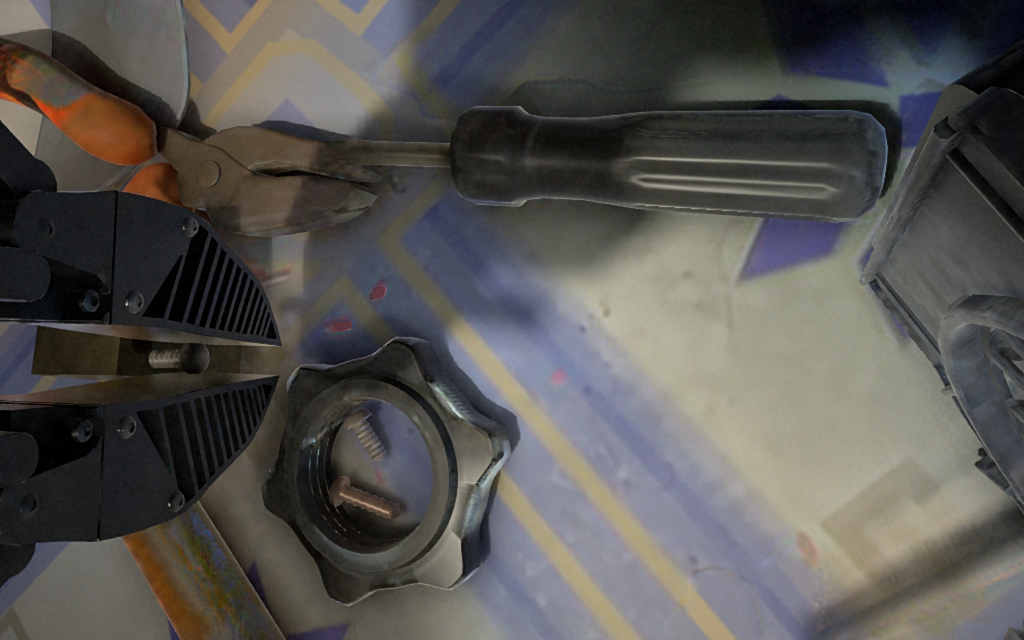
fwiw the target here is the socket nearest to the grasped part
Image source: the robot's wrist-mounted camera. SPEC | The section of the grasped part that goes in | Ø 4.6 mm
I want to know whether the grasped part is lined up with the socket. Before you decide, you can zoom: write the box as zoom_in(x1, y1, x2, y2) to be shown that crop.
zoom_in(120, 290, 250, 420)
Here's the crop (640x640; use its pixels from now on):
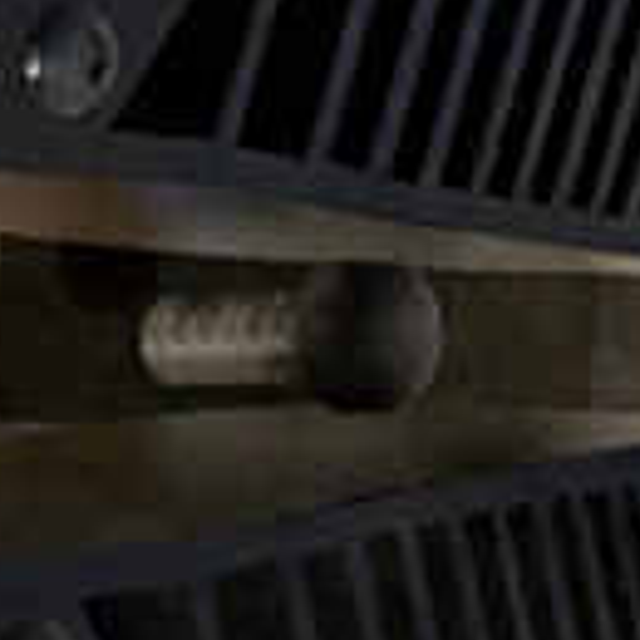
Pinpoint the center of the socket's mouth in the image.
(110, 257)
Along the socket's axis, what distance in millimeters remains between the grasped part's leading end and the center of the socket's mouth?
2 mm
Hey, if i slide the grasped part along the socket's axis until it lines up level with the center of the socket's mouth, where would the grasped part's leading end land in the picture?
(112, 341)
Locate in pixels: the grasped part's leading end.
(147, 340)
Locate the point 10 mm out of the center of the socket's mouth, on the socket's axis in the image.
(262, 255)
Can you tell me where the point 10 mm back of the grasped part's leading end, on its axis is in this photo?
(302, 336)
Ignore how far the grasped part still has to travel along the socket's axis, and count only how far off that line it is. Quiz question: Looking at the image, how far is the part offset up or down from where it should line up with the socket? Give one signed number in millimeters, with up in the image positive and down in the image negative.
-4 mm
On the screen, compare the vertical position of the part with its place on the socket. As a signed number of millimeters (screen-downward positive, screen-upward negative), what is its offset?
+4 mm
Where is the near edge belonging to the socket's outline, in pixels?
(58, 257)
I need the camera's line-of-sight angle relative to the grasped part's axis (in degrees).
44
